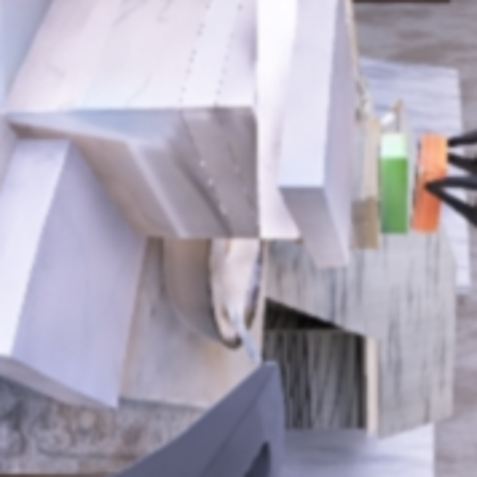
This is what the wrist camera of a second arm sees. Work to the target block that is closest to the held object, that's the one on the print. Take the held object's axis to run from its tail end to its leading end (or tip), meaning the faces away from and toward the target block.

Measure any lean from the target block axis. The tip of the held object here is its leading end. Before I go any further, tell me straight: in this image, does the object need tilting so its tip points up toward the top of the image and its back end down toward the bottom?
No

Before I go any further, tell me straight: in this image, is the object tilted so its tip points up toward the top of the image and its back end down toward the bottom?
Yes

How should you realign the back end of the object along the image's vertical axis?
Tilt it up
